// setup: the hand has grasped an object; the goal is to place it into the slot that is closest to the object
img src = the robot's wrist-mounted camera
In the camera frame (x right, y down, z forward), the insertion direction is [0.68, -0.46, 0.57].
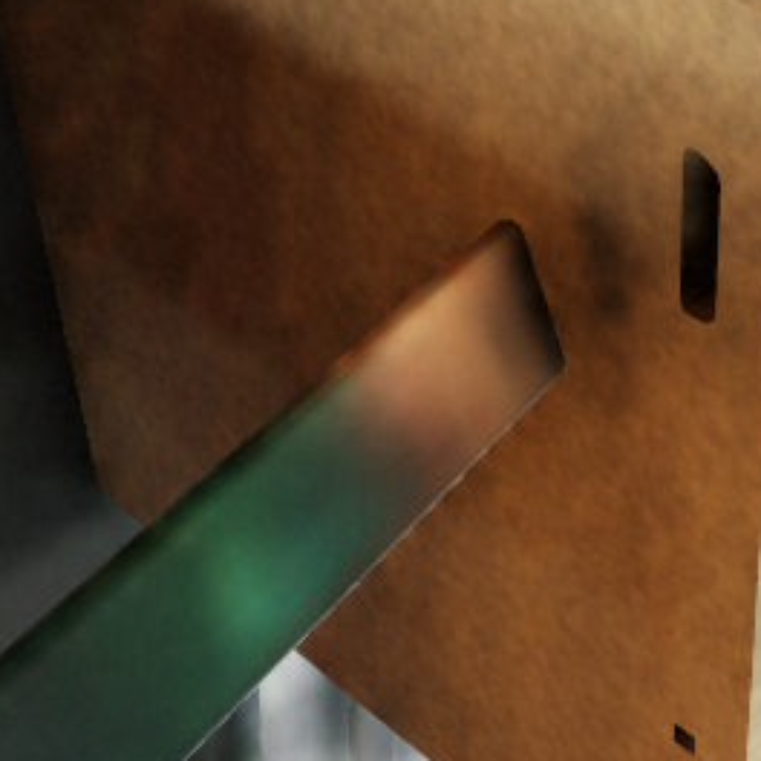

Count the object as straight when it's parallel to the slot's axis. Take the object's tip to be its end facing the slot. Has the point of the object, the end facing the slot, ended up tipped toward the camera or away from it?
Away from it
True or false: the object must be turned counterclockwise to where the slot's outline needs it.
False
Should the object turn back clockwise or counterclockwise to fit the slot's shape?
clockwise
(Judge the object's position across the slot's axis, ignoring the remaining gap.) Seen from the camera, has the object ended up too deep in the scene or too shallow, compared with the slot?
Too deep
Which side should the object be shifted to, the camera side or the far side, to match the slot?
The camera side, 8.5 mm.
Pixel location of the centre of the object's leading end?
(541, 290)
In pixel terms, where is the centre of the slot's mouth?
(699, 239)
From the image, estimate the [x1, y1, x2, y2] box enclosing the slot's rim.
[680, 150, 720, 322]
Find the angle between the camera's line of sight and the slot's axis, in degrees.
53°
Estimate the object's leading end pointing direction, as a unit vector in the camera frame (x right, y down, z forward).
[0.47, -0.51, 0.72]
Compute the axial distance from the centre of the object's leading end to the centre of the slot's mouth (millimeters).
2.7 mm
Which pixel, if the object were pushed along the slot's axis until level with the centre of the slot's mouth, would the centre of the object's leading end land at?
(582, 263)
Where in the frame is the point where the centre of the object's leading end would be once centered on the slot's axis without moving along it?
(656, 268)
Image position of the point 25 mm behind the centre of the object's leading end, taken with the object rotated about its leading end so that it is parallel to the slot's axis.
(73, 587)
